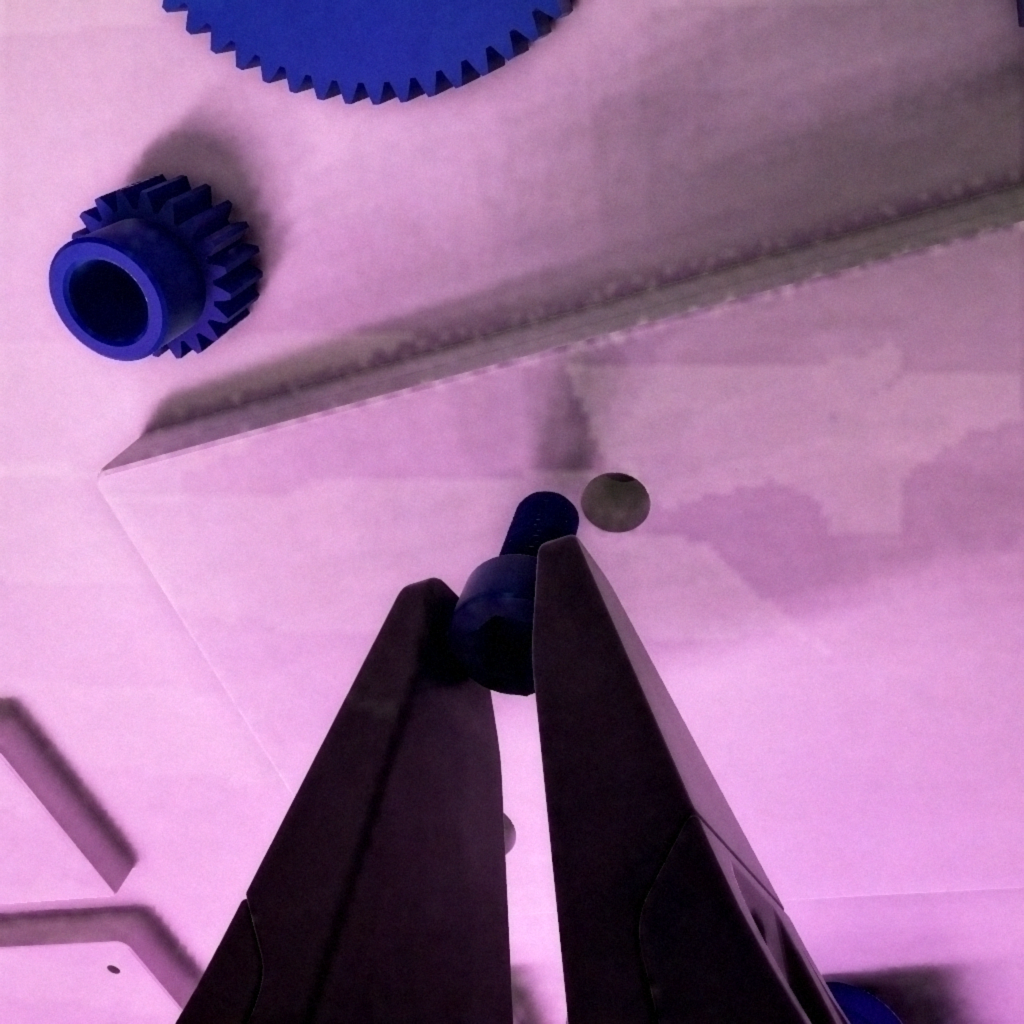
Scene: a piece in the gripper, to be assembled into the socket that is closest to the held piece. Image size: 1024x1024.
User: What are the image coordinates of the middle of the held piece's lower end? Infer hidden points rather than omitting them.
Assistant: (547, 518)
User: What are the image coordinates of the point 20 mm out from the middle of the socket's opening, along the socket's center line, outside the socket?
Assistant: (600, 592)
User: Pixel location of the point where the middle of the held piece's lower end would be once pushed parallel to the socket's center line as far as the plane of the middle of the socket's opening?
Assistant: (553, 497)
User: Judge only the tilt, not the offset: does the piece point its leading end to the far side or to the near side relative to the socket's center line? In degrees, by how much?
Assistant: 4 deg to the far side
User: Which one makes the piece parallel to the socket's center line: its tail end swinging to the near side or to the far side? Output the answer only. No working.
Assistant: Far side
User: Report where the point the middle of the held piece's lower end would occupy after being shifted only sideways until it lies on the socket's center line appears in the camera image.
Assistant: (611, 524)
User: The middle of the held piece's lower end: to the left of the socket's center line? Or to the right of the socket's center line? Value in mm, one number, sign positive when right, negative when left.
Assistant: -8.2
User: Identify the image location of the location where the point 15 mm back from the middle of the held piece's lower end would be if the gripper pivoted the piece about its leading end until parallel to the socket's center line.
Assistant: (527, 585)
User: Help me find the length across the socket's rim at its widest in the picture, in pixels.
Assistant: 68
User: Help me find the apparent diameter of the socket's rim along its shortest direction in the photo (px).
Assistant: 57
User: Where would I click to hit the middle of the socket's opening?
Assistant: (615, 503)
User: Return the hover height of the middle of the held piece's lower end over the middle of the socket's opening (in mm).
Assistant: 5.3
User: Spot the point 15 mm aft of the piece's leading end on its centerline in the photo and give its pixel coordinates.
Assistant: (527, 577)
